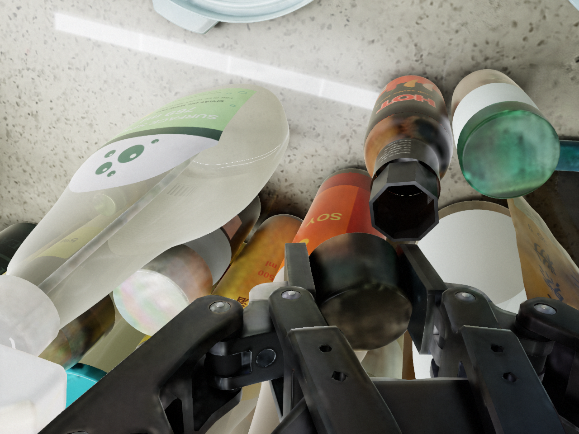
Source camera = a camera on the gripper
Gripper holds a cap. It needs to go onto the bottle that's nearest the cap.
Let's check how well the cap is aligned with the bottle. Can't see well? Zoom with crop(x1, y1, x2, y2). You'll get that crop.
crop(240, 80, 520, 360)
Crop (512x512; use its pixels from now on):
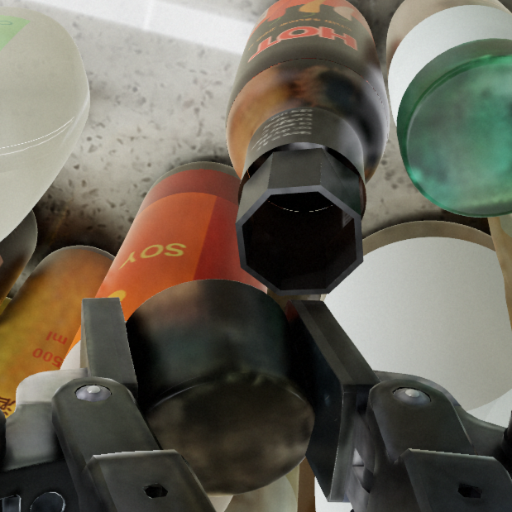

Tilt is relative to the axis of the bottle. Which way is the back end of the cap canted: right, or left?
It's canted right.

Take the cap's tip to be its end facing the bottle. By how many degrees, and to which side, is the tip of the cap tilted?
16° to the left

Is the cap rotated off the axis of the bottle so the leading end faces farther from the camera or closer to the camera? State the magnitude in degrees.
10 degrees closer

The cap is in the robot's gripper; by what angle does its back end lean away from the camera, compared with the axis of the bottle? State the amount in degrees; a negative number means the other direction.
10

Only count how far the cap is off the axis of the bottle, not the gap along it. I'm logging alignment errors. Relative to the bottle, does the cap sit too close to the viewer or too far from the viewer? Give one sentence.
It sits too far from the viewer.

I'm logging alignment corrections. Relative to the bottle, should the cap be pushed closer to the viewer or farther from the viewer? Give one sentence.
It should be pushed closer to the viewer.

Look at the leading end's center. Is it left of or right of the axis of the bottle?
left

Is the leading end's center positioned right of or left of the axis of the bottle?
left

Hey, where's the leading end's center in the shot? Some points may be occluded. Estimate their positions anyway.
[203, 342]

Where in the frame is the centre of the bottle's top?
[298, 241]

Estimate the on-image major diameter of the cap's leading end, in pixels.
172

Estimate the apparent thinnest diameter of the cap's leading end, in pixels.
121

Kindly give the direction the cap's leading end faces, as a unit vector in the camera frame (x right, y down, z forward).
[-0.03, -0.62, 0.78]

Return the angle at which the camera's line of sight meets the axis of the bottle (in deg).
27

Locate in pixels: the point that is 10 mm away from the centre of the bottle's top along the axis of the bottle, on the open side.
[297, 263]

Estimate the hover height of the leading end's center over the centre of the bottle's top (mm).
30

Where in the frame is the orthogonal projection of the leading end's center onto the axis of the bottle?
[293, 312]

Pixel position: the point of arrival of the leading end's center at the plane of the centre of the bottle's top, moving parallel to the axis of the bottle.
[220, 270]
